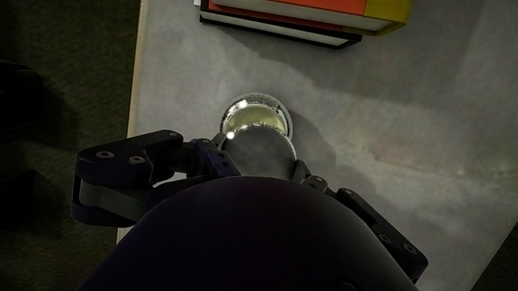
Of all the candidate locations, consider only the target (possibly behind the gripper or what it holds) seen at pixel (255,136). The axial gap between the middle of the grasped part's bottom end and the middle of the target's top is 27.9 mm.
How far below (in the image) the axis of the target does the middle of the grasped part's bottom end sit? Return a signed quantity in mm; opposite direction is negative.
13

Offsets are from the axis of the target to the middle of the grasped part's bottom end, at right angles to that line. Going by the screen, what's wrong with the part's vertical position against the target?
It's low

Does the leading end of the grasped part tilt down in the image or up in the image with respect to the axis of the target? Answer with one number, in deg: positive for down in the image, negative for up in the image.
1

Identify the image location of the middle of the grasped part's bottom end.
(257, 157)

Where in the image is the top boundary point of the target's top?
(255, 104)

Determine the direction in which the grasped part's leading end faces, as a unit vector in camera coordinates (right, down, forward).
[0.00, -0.25, 0.97]

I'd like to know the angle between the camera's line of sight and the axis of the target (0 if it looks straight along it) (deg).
13°

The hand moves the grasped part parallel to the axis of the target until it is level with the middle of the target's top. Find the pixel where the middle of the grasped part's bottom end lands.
(257, 148)
